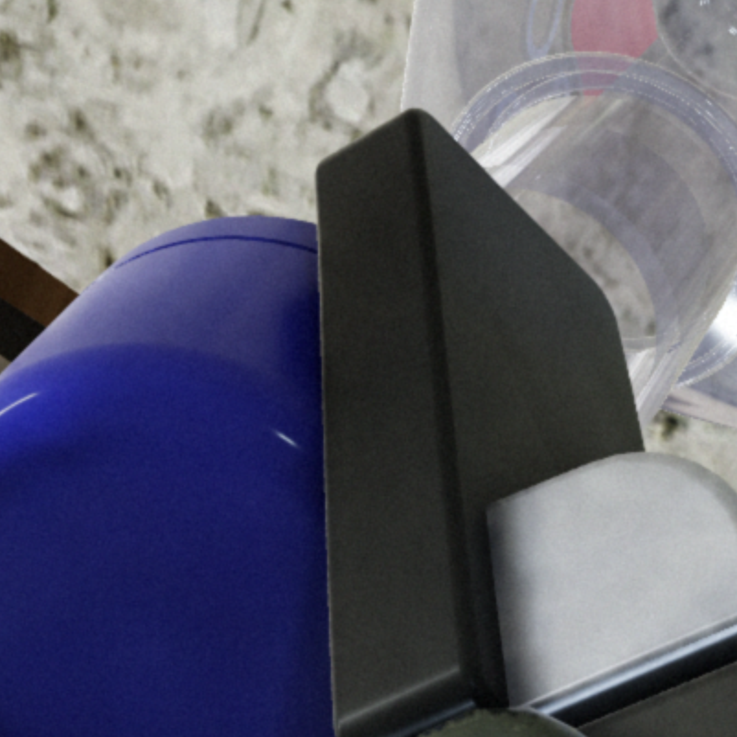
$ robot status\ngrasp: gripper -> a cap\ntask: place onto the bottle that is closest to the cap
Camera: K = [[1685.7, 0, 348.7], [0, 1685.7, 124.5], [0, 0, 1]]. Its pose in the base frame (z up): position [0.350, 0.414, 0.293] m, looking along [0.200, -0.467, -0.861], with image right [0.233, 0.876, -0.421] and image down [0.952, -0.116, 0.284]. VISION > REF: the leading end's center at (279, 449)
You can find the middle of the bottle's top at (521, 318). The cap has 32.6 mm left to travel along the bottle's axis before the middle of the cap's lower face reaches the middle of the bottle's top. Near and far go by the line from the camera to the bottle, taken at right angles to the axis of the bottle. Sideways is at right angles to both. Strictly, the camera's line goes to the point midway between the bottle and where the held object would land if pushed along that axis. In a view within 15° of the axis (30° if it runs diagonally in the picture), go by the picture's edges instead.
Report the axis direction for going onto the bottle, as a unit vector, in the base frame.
[0.00, 0.00, -1.00]
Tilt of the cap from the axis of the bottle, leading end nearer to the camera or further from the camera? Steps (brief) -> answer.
Leading end at (279, 449)
20 mm back along its center line: (166, 626)
If it were straight, that would be at (104, 621)
The difference has a component of 36.2 px nearer to the camera
At about 13.87 px/mm, that's 36.2 / 13.87 = 2.6 mm
Its tail end leans asin(2.6 / 20) = 7° that way, so its leading end points further from the camera
Answer: Further
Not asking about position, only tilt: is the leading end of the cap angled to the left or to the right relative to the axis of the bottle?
Left
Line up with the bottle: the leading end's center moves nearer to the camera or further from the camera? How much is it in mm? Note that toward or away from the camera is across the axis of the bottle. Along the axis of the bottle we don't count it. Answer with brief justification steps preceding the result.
Leading end at (279, 449), bottle at (521, 318)
Gap along the axis ≈ 32.6 mm
Pushed straight on, it lands at (467, 264)
Its miss has a component of 2.3 px nearer to the camera
Scale that way ≈ 10.92 px/mm
Offset = 2.3 / 10.92 = 0.2 mm
Answer: Further, 0.2 mm
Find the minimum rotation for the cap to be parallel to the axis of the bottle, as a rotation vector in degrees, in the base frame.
[10, -1, 0]
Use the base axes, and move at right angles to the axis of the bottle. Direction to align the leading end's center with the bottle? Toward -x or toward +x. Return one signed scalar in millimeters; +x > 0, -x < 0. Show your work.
Move to the right ≈ 6.0 mm, along [0.79, 0.61, 0.00]
Move further from the camera ≈ 0.2 mm, along [0.61, -0.79, 0.00]
x: 6.0 × 0.79 + 0.2 × 0.61 = 4.9 mm
Answer: +4.9
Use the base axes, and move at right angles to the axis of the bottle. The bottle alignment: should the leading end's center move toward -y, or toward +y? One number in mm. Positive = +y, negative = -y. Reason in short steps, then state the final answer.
Move to the right ≈ 6.0 mm, along [0.79, 0.61, 0.00]
Move further from the camera ≈ 0.2 mm, along [0.61, -0.79, 0.00]
y: 6.0 × 0.61 + 0.2 × -0.79 = 3.5 mm
Answer: +3.5
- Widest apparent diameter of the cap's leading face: 501 px
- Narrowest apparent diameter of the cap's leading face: 429 px
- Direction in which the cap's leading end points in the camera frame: [0.25, -0.28, 0.93]
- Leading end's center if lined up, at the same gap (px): (346, 519)
